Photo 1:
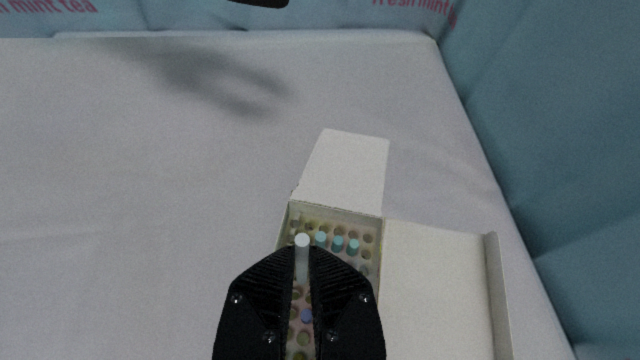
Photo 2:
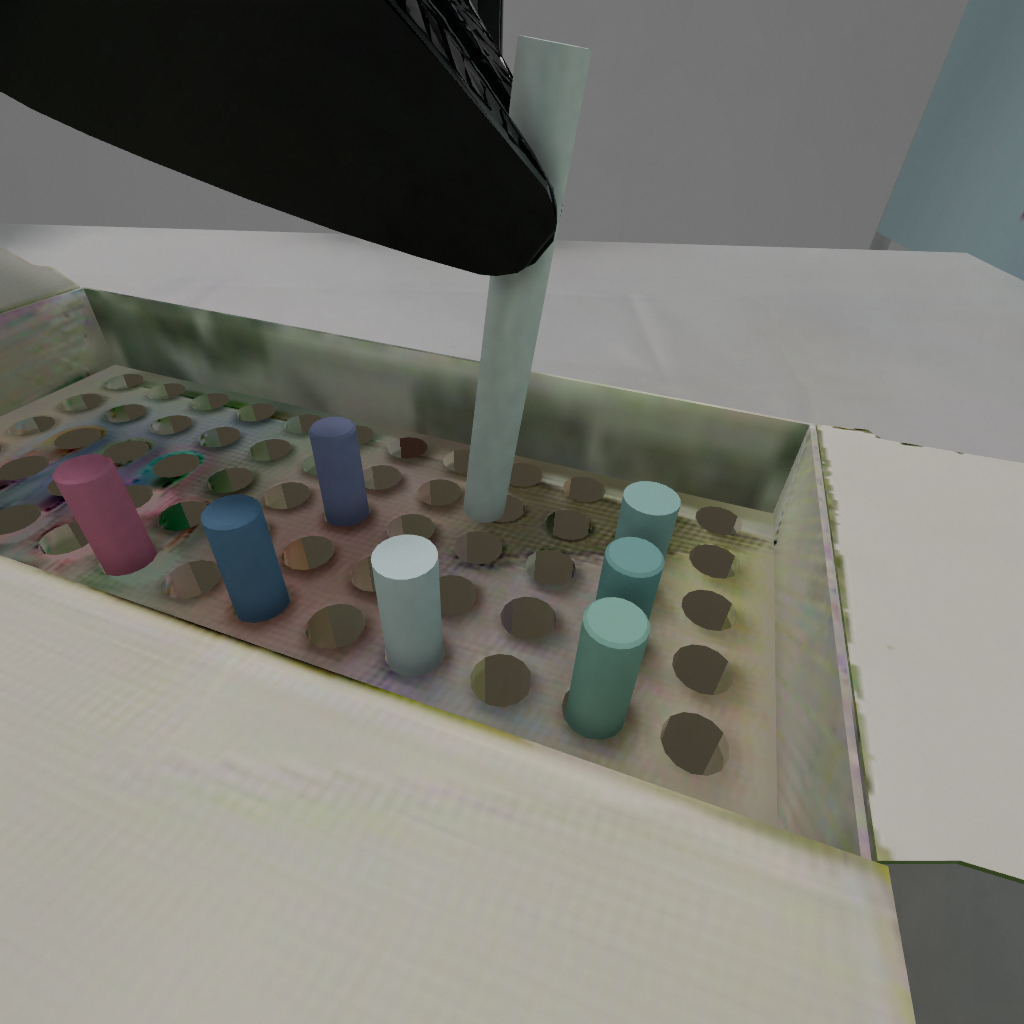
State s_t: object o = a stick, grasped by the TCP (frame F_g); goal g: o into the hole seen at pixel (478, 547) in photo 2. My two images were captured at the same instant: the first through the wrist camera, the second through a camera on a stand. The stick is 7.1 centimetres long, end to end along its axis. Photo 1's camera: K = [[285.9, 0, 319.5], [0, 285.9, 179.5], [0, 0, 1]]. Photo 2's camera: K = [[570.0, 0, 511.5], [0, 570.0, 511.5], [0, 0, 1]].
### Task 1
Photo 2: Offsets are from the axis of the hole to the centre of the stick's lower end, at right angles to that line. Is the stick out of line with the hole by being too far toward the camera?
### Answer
No
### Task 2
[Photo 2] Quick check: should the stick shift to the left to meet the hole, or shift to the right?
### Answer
It should shift to the left.
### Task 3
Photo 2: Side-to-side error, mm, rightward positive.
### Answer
0.9 mm
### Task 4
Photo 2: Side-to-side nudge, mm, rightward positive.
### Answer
-0.9 mm
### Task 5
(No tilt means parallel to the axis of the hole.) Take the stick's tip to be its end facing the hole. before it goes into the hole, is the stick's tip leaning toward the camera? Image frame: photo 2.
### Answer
no
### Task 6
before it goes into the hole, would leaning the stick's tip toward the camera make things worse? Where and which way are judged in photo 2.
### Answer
no
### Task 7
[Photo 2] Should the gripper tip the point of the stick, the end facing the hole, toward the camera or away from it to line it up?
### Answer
Toward the camera
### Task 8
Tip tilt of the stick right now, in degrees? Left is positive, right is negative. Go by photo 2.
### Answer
+6°
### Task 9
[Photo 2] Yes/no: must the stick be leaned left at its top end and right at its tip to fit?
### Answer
yes
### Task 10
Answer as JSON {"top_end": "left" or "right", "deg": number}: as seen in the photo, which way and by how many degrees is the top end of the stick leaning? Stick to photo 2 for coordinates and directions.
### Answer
{"top_end": "right", "deg": 6}
